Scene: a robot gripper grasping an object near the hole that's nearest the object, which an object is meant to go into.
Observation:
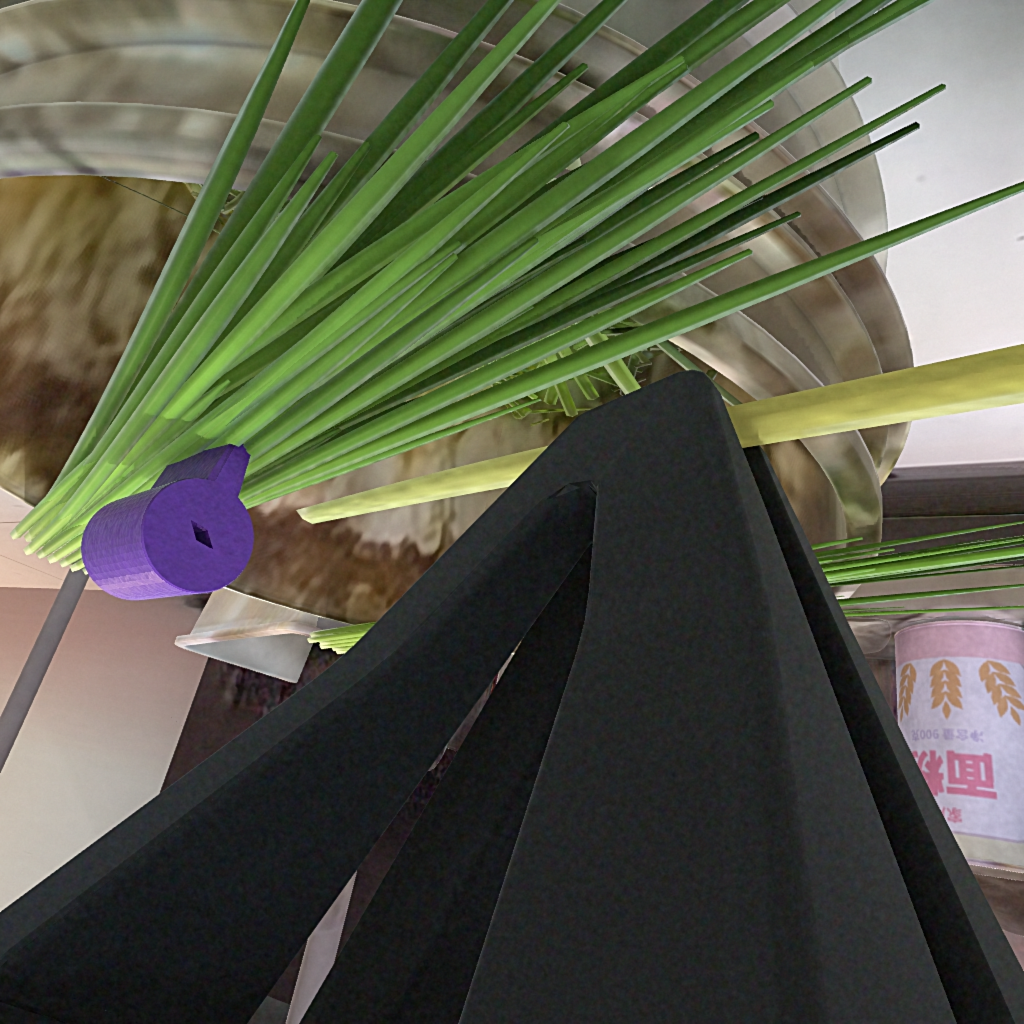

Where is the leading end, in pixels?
[302, 517]
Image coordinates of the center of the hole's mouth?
[201, 534]
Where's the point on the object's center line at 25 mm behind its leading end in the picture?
[364, 505]
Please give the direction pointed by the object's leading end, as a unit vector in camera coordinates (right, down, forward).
[-0.63, 0.08, 0.77]
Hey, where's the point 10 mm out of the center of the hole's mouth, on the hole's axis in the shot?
[225, 529]
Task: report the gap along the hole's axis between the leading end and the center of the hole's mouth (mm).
32.4 mm
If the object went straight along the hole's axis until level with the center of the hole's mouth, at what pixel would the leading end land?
[215, 535]
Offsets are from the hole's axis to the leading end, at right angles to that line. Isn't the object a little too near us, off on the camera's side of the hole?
No
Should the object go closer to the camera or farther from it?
Closer
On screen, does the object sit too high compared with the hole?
No
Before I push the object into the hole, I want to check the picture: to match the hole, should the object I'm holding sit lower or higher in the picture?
higher
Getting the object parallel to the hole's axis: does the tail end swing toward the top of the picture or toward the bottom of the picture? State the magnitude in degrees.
up, 1°
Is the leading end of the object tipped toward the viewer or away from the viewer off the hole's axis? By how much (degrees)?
away, 11°
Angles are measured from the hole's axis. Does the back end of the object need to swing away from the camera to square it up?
Yes
